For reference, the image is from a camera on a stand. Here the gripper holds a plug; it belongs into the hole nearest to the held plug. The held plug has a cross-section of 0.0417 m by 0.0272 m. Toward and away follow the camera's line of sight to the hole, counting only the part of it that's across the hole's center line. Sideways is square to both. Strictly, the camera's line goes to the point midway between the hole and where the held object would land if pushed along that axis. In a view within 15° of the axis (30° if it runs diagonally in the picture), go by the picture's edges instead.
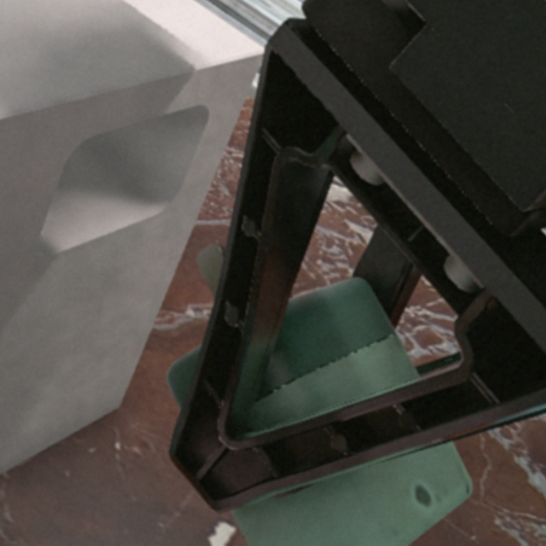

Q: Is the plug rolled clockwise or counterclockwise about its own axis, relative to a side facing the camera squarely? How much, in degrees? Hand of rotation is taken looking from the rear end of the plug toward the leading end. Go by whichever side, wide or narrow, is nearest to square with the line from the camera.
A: 34.4° counterclockwise
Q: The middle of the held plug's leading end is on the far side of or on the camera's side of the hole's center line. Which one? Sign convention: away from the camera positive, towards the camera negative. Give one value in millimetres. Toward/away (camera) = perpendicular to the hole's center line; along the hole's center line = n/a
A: -1.9
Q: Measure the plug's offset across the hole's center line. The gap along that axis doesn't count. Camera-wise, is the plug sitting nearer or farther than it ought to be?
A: nearer
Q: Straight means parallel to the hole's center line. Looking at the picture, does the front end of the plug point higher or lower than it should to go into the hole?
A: higher
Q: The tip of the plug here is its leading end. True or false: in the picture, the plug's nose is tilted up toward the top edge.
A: True
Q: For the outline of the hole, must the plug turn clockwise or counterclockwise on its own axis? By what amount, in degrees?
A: 7.5° counterclockwise
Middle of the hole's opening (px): (127, 177)
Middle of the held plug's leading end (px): (225, 242)
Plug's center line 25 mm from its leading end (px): (288, 362)
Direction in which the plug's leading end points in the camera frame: [-0.47, -0.84, 0.26]
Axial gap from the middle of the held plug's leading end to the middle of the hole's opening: 25.8 mm
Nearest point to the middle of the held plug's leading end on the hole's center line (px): (222, 253)
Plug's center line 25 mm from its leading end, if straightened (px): (327, 322)
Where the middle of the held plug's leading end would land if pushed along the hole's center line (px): (130, 167)
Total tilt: 26.1°
